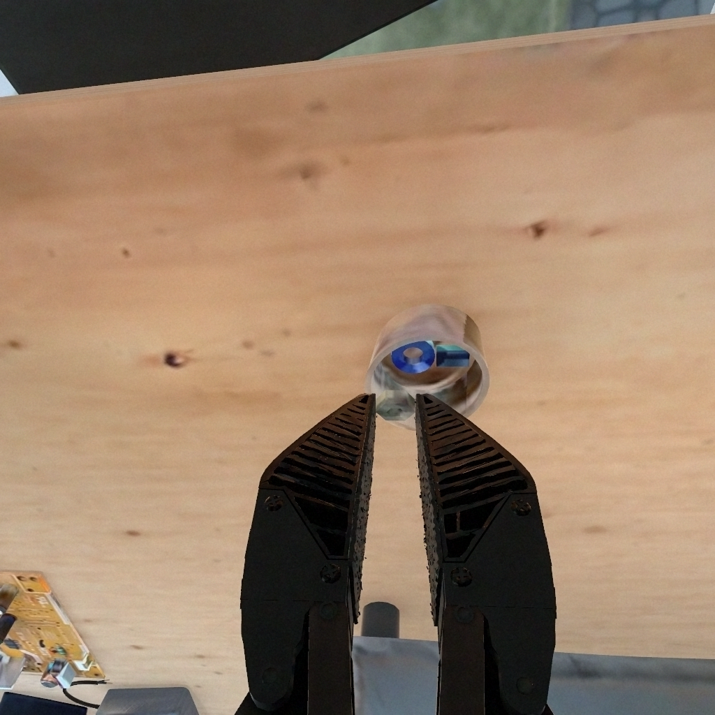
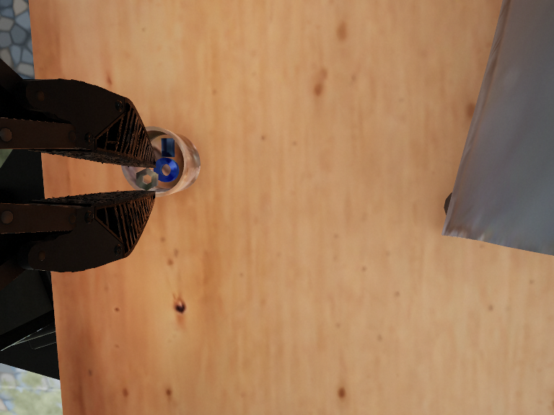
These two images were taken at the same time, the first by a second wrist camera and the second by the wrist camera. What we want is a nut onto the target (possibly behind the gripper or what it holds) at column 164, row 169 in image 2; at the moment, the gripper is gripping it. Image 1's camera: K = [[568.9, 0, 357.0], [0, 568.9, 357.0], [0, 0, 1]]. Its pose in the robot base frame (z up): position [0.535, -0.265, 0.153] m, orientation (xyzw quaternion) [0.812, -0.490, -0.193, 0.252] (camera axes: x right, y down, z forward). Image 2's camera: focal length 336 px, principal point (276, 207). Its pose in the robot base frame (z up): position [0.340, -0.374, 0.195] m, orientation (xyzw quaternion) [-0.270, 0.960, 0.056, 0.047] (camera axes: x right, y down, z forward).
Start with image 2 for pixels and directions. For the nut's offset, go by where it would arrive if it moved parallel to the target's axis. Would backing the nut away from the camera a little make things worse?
No
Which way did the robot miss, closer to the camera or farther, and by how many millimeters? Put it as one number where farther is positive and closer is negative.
-0.7 mm
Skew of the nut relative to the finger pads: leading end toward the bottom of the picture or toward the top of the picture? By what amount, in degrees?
Unclear from this view: somewhere between 15.0 degrees up and 12.0 degrees down. A closer look or another angle would help.
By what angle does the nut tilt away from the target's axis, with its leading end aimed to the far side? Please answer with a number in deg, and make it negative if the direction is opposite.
17.7
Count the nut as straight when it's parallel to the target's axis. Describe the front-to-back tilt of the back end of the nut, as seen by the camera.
Leaning toward the camera
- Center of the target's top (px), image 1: (413, 356)
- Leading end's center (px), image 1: (395, 399)
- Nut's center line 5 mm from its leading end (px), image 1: (395, 412)
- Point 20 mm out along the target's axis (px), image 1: (413, 391)
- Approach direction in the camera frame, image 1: [0.07, -0.60, 0.80]
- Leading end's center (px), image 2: (148, 179)
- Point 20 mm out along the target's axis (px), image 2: (149, 168)
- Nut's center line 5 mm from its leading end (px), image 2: (146, 179)
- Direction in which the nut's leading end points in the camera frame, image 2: [-0.19, -0.08, 0.98]
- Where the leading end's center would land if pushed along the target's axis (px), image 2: (165, 179)
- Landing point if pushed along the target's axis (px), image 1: (396, 357)
